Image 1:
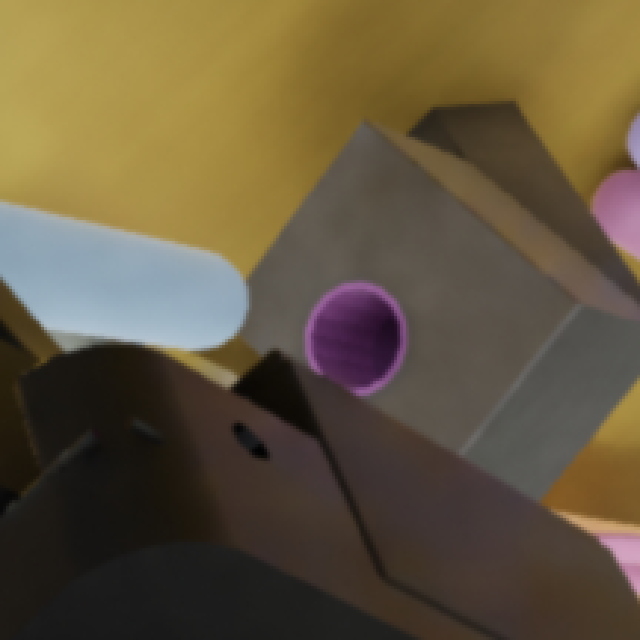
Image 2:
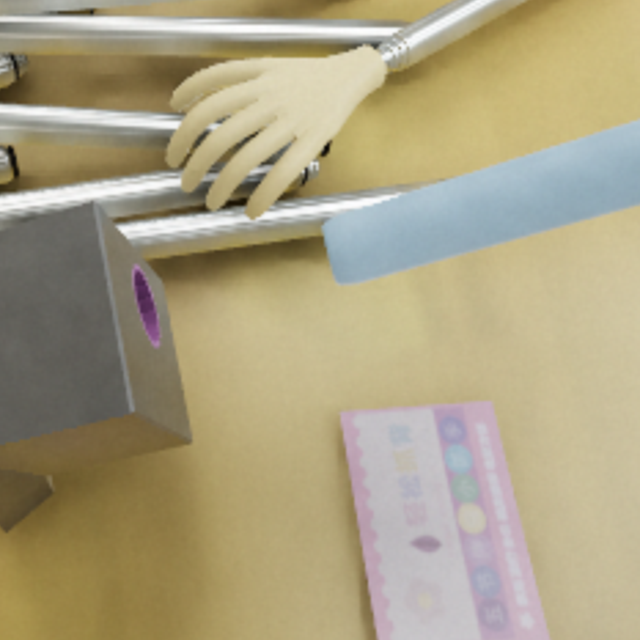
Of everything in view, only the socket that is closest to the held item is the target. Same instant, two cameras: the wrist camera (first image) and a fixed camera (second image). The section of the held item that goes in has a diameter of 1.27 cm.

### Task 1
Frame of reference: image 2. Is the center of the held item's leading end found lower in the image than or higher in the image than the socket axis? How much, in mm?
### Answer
higher, 0.2 mm
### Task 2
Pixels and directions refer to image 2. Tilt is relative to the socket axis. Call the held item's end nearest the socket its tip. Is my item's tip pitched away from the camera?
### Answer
Yes.
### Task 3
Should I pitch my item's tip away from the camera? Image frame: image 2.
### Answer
No.
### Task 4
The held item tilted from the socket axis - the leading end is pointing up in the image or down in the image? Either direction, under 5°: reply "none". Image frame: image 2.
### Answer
none
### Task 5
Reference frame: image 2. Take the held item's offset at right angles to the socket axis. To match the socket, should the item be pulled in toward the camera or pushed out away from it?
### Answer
Pulled in
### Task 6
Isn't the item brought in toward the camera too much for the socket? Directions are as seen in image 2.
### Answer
No
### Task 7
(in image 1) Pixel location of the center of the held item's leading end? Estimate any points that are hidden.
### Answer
[211, 302]
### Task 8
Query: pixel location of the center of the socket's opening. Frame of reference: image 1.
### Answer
[355, 338]
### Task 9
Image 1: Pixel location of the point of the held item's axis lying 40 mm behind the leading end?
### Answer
[33, 268]
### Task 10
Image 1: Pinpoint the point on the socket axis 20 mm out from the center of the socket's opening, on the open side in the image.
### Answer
[282, 321]
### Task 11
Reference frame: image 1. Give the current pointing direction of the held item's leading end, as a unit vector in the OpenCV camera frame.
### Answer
[0.56, 0.14, 0.82]
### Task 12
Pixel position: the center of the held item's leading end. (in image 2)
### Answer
[328, 254]
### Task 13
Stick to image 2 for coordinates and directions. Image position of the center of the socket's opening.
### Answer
[147, 306]
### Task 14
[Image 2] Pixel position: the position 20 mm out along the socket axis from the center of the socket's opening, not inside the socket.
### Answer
[251, 277]
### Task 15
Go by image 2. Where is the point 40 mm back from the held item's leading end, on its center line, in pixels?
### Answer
[578, 180]
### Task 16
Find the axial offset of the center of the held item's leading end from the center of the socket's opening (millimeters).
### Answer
34.0 mm
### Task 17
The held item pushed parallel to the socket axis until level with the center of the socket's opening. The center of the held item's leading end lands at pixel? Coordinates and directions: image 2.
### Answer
[149, 304]
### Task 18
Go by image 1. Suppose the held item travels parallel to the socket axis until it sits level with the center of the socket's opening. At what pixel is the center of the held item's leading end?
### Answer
[340, 334]
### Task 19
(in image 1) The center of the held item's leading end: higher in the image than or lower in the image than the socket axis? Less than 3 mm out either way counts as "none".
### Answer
none
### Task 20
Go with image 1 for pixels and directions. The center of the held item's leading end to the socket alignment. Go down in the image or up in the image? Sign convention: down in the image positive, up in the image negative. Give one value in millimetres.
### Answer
0.1
